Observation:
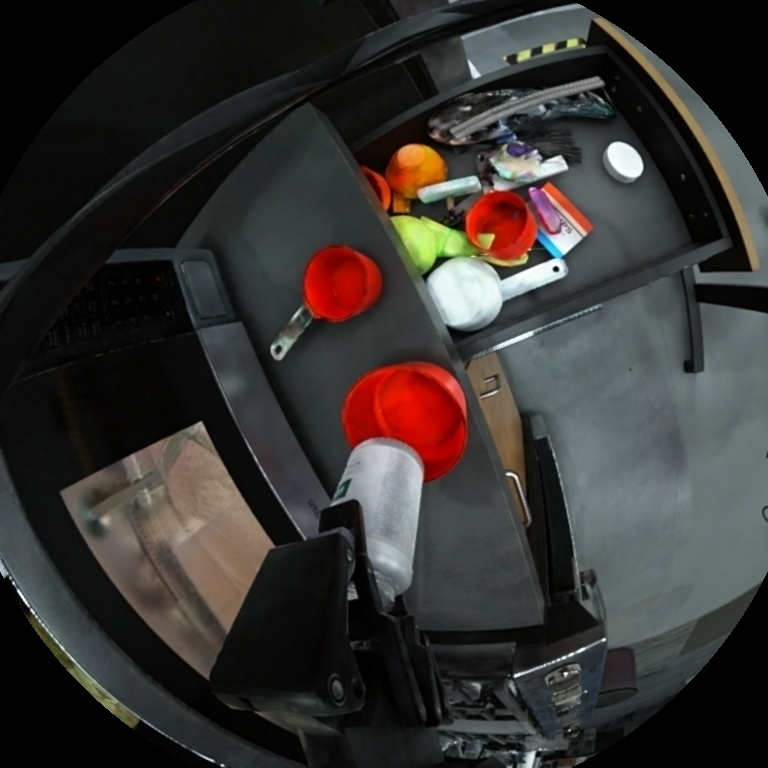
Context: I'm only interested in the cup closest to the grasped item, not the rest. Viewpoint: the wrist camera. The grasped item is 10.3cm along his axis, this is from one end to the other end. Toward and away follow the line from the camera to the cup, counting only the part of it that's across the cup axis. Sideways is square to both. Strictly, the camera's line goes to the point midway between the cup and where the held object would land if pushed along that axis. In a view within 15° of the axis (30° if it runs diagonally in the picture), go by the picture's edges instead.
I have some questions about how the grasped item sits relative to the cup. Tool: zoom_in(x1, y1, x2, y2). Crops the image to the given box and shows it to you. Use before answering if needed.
zoom_in(60, 240, 460, 640)
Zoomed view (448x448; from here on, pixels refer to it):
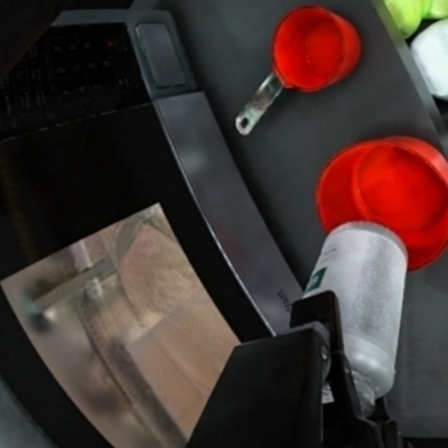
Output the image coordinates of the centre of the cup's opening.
x=380, y=213
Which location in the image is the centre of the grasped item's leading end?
x=366, y=252
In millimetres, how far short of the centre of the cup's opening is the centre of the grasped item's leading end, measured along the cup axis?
13 mm
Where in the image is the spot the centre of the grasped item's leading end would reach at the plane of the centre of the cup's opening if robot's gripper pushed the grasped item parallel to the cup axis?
x=373, y=242
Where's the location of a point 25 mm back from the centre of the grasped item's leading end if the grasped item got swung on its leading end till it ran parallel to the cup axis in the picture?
x=349, y=274
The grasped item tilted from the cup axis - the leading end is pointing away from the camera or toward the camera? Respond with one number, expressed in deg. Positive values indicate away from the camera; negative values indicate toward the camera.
0
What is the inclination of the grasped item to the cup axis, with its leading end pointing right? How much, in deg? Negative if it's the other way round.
-14
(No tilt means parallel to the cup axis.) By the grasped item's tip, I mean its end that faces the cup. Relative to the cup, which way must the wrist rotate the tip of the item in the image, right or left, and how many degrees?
Right, 14 degrees
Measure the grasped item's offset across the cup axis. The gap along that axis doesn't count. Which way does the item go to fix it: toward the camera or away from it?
Toward the camera, 22 mm.
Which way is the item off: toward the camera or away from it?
Away from the camera, 22 mm.
